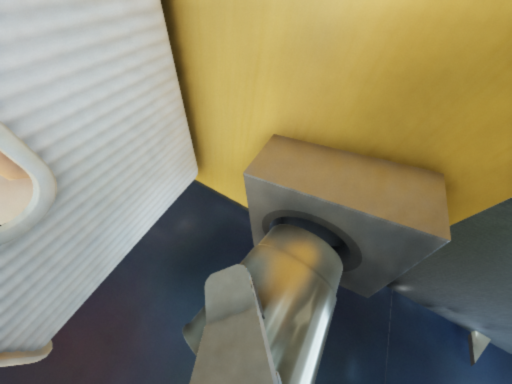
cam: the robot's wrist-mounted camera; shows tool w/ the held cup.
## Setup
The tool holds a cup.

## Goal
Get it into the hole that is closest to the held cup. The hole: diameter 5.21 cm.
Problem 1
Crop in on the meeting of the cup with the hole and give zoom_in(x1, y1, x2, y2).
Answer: zoom_in(190, 160, 400, 370)
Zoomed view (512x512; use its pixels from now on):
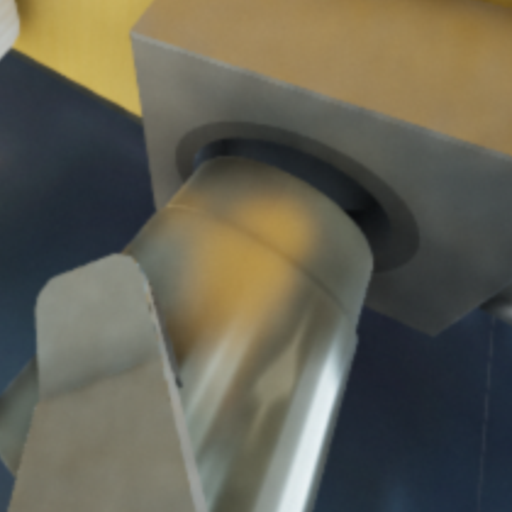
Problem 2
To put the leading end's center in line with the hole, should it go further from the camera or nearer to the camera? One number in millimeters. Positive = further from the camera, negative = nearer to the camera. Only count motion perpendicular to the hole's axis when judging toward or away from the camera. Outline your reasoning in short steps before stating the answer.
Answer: Leading end at [279, 215], hole at [283, 203]
Gap along the axis ≈ 3.5 mm
Pushed straight in, it lands at [284, 203]
Its miss has a component of 0.2 px nearer to the camera
Scale that way ≈ 1.82 px/mm
Offset = 0.2 / 1.82 = 0.1 mm
Answer: +0.1
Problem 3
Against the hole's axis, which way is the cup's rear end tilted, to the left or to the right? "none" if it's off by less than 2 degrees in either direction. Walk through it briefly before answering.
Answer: Leading end at [279, 215]
30 mm back along its center line: [222, 322]
If it were straight, that would be at [235, 329]
The difference has a component of 15.6 px to the left
At about 4.7 px/mm, that's 15.6 / 4.7 = 3.3 mm
Its rear end leans asin(3.3 / 30) = 6° that way, so its leading end points to the right
Answer: Left
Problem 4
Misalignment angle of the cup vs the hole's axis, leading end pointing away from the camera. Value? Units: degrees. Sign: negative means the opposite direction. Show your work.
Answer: If it were straight, the cup would be seen about 63° from end-on
It's seen about 66° from end-on
Its rear end leans 66 - 63 = 3° further from the camera, so its leading end points nearer to the camera
Answer: -3
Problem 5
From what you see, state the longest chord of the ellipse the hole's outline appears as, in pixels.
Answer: 212 px
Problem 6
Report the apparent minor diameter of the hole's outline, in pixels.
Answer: 97 px
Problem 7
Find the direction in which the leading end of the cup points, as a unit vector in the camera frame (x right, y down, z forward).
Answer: [0.56, -0.67, 0.49]
